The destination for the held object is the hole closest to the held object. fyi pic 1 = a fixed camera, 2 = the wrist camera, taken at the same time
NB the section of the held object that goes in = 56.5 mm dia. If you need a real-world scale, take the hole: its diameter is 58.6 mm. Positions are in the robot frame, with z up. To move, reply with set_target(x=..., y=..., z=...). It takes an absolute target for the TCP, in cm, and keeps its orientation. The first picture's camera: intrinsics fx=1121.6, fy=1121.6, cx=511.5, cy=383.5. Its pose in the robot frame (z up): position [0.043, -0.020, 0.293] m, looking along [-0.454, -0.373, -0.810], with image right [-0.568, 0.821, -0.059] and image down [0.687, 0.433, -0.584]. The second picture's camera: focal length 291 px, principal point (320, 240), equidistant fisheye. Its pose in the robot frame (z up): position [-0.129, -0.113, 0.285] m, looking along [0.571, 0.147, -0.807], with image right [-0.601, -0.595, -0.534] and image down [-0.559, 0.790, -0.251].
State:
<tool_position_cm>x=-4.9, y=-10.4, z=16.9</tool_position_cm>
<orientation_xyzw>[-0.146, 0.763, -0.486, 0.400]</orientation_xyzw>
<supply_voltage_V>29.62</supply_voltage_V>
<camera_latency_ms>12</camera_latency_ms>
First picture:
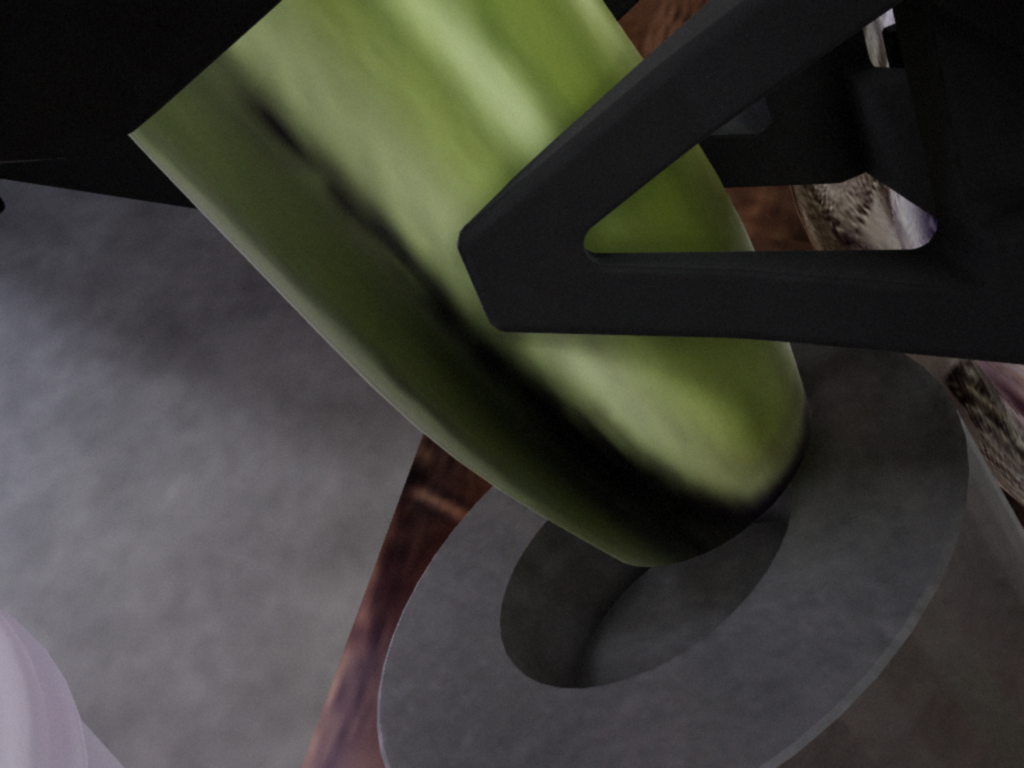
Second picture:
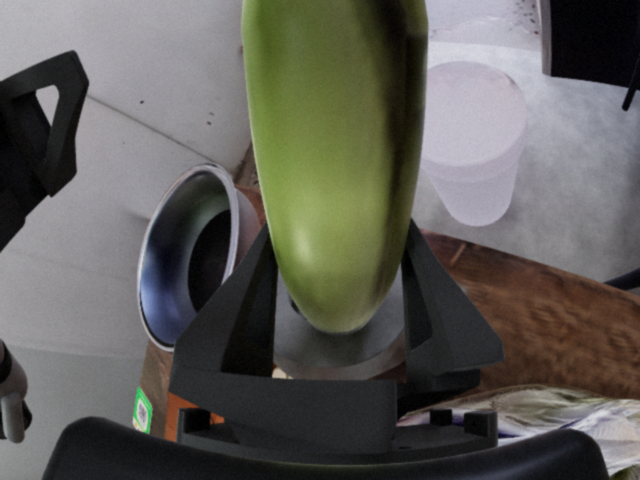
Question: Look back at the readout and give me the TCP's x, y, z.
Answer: x=-4.9, y=-10.4, z=16.9
